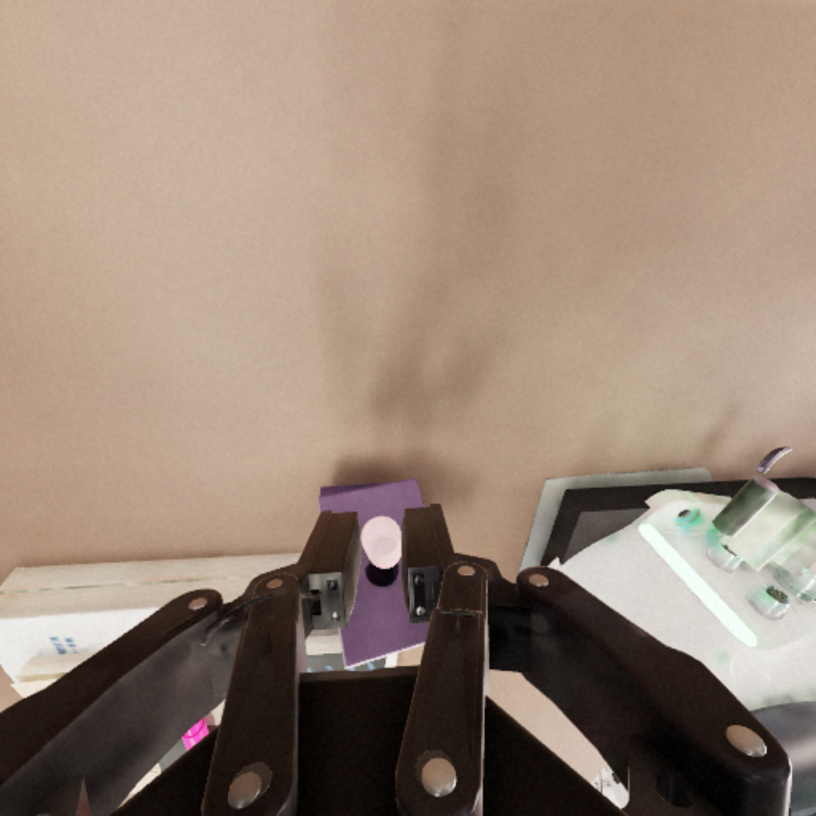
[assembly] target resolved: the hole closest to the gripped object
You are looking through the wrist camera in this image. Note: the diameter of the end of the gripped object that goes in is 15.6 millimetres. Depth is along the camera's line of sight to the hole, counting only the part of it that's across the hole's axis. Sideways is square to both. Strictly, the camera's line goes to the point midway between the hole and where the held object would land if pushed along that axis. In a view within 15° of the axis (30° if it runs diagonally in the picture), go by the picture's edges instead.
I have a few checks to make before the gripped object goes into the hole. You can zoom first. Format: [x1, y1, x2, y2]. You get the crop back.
[280, 470, 440, 630]
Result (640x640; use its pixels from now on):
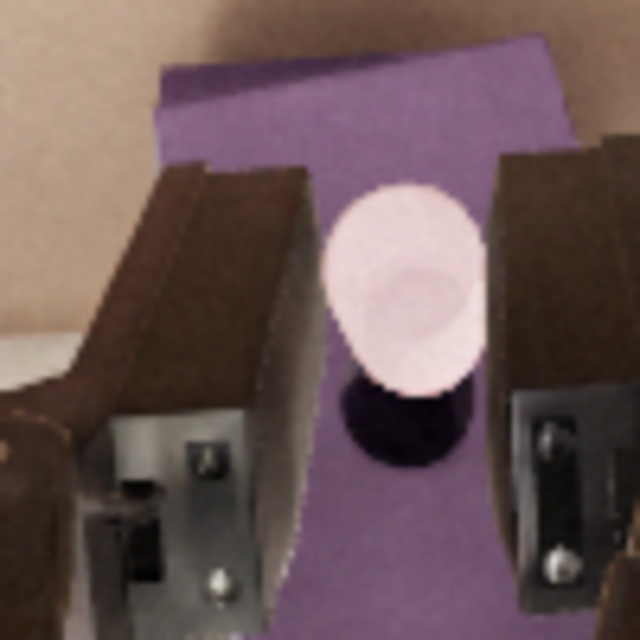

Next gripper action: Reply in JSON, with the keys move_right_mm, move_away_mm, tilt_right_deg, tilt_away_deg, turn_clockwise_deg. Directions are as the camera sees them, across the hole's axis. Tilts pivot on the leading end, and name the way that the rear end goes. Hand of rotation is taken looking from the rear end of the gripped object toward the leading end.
{"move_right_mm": 2.1, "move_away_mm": -2.5, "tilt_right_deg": 6, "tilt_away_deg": 9, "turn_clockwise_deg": 0}

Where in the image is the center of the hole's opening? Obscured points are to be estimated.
(408, 396)

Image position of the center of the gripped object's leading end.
(419, 322)

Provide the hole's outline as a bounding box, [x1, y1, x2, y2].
[340, 328, 474, 468]

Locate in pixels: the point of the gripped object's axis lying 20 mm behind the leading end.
(410, 288)

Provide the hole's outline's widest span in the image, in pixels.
142

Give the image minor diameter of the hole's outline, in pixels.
134

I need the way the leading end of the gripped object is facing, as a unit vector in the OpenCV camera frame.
[0.00, 0.48, 0.88]

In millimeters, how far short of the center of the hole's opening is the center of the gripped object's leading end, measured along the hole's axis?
Hard to tell when looking along the axis: about 17 to 40 mm. A look from the side would settle it.

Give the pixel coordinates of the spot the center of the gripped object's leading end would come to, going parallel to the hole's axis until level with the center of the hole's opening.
(400, 369)
